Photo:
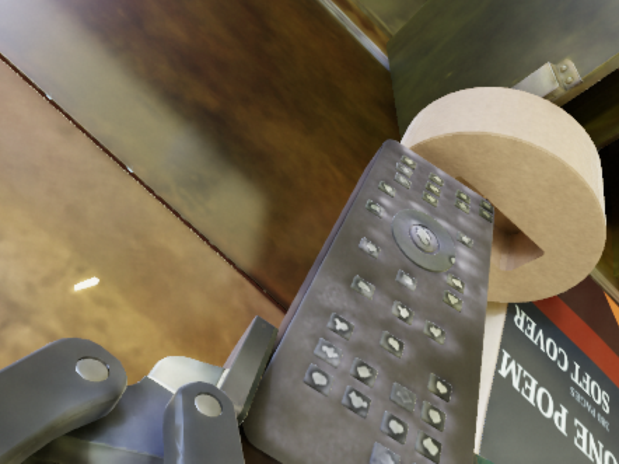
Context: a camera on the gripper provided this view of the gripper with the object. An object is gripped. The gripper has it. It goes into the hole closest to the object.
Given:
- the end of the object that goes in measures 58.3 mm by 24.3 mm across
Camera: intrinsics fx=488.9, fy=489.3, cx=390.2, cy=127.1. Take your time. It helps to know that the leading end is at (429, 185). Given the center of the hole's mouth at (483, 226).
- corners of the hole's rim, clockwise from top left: (422, 200), (460, 174), (546, 253), (504, 273)
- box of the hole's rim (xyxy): [422, 174, 546, 273]
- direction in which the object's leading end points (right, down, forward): [0.23, -0.44, 0.87]
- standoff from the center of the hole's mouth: 18 mm
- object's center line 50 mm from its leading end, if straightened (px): (398, 268)
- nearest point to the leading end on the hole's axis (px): (478, 252)
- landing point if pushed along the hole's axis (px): (438, 162)
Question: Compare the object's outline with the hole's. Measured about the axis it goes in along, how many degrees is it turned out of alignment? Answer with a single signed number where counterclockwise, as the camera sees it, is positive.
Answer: +11 degrees
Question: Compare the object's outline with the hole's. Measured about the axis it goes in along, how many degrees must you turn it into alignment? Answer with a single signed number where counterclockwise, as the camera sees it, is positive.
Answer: -11 degrees
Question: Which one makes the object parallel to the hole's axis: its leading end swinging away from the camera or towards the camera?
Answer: towards
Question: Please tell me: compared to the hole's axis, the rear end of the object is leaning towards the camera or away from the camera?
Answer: towards
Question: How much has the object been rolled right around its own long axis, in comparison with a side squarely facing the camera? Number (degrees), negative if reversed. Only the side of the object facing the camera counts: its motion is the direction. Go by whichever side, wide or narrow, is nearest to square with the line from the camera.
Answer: 19
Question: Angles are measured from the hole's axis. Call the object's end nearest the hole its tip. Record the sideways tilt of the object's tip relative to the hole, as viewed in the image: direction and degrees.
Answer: Left, 3°
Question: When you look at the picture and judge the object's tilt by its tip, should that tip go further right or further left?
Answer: The tip should go further right.
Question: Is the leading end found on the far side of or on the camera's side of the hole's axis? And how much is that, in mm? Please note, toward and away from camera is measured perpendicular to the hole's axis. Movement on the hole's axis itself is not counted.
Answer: camera's side, 32 mm
